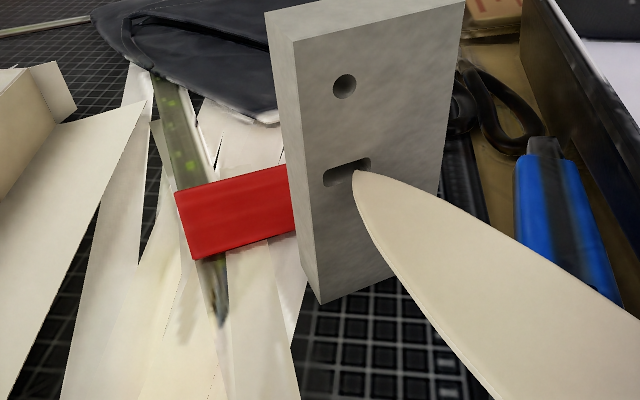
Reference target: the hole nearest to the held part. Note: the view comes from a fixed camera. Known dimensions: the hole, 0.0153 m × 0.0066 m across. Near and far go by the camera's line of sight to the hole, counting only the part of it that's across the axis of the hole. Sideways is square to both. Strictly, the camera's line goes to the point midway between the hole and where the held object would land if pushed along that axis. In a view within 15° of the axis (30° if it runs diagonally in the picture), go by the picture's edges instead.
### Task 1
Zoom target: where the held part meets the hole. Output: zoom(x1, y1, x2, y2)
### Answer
zoom(310, 140, 520, 350)
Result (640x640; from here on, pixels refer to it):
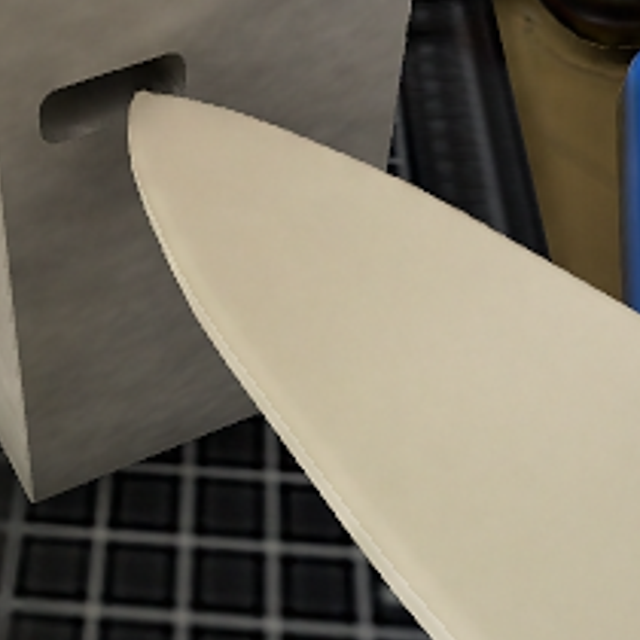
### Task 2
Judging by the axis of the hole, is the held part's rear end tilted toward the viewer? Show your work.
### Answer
If it were straight, the held part would be seen about 46° from end-on
It's seen about 34° from end-on
Its rear end leans 46 - 34 = 12° toward the viewer, so its leading end points away from the viewer
Answer: Yes
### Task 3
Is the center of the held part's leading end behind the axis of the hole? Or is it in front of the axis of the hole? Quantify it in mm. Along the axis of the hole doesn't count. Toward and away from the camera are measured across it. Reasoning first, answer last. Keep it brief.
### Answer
Leading end at (138, 106), hole at (113, 98)
Gap along the axis ≈ 0.8 mm
Pushed straight in, it lands at (135, 101)
Its miss has a component of 15.8 px away from the viewer
Scale that way ≈ 7.4 px/mm
Offset = 15.8 / 7.4 = 2.1 mm
Answer: Behind, 2.1 mm
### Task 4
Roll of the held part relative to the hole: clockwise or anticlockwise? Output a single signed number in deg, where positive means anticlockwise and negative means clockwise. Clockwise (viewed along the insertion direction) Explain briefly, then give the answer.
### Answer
Across its leading end, its midline runs from (125, 112) to (152, 100)
Matched to the hole, that would run from (124, 110) to (152, 101)
So it's rolled about 8° anticlockwise
Answer: 8
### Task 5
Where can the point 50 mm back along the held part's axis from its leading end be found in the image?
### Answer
(464, 393)
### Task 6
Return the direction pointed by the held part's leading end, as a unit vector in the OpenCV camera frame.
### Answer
[-0.36, -0.42, 0.84]
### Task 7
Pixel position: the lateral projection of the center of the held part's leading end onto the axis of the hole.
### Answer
(117, 103)
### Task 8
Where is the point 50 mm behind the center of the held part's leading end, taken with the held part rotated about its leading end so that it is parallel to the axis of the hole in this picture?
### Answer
(459, 509)
